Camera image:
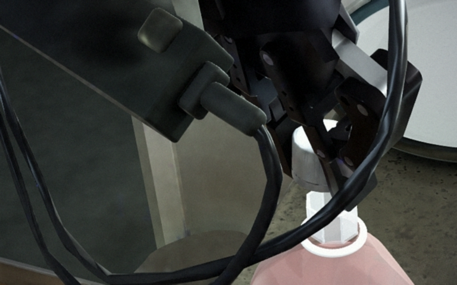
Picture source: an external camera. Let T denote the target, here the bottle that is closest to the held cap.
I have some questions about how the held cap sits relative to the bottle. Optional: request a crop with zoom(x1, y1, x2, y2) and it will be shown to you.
zoom(260, 130, 380, 250)
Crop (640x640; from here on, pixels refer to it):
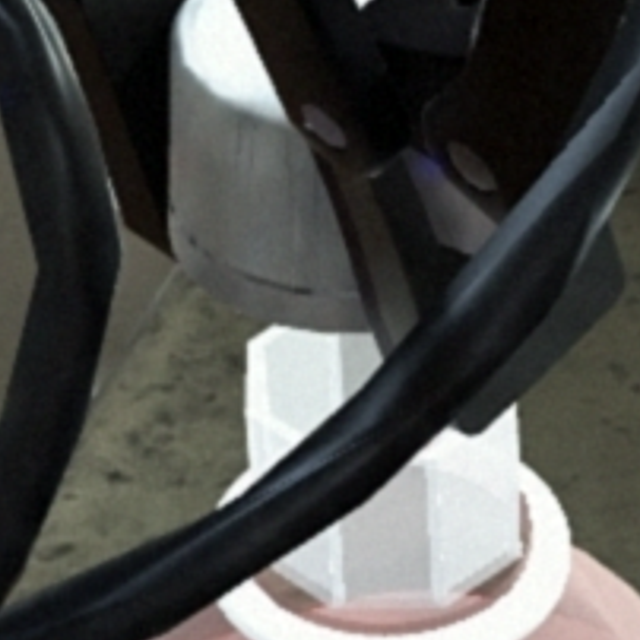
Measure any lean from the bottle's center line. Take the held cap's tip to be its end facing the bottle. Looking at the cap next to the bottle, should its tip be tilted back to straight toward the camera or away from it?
Its tip should be tilted back away from the camera.
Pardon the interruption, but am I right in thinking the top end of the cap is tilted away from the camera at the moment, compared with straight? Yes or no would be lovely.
Yes
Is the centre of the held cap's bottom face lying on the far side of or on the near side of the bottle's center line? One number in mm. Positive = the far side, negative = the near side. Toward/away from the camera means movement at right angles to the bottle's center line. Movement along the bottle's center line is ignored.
9
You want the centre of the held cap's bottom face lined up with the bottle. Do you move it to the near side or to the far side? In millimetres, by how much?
9 mm to the near side
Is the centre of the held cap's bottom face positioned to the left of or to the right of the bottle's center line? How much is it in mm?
2 mm left
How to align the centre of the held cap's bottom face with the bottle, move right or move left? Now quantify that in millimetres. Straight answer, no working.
2 mm right
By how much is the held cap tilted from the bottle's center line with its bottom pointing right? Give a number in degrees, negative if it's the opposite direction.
-4
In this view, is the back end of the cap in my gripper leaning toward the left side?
No
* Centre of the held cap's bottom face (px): (346, 231)
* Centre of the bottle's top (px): (380, 372)
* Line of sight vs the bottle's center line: 50 degrees
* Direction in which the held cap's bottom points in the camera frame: [0.03, 0.83, 0.55]
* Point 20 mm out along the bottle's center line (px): (368, 195)
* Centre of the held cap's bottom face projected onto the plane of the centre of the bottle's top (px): (351, 307)
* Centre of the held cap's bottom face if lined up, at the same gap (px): (375, 296)
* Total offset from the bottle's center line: 9 mm
